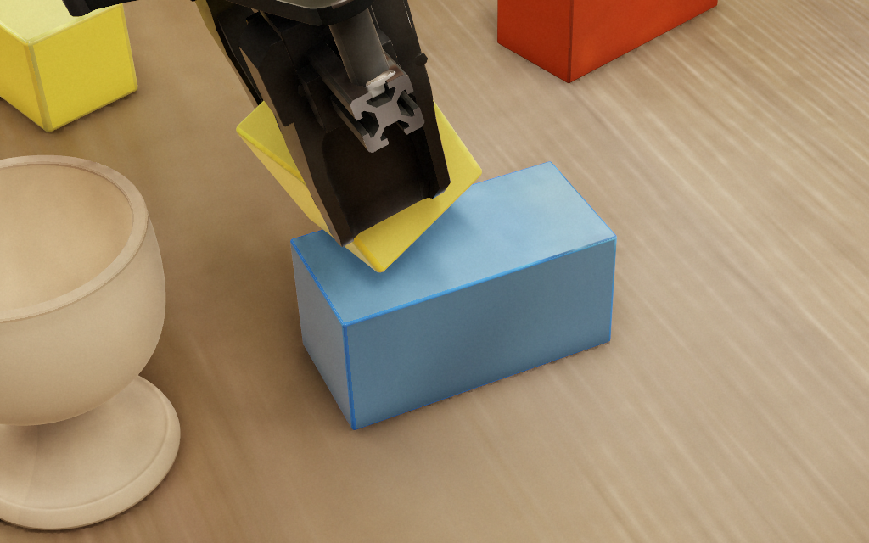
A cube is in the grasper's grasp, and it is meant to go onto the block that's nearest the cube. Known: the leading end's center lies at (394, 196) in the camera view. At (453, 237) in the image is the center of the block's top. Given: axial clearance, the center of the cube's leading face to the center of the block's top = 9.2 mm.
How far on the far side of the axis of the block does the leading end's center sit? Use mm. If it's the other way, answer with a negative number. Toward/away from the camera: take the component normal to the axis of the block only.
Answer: 3
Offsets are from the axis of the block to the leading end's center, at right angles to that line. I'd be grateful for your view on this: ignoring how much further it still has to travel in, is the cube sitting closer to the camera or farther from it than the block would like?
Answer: farther
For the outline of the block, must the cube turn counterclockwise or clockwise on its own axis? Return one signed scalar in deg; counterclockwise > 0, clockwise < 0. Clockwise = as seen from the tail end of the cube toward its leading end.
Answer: -11
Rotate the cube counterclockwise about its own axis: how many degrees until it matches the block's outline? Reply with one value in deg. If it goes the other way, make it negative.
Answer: -11
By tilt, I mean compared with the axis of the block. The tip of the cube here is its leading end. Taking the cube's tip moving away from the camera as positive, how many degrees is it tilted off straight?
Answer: 7°
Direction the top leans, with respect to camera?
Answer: Toward the camera.
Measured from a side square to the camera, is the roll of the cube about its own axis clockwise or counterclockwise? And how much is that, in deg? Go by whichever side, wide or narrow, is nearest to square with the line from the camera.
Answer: 11 degrees counterclockwise
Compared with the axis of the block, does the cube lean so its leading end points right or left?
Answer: Right
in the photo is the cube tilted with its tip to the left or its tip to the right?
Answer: right
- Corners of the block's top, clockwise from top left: (288, 238), (551, 159), (619, 236), (341, 326)
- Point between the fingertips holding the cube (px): (357, 170)
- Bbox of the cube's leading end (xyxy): [308, 122, 486, 276]
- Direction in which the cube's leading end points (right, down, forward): [0.46, 0.58, 0.67]
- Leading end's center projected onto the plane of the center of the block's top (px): (396, 231)
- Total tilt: 27 degrees
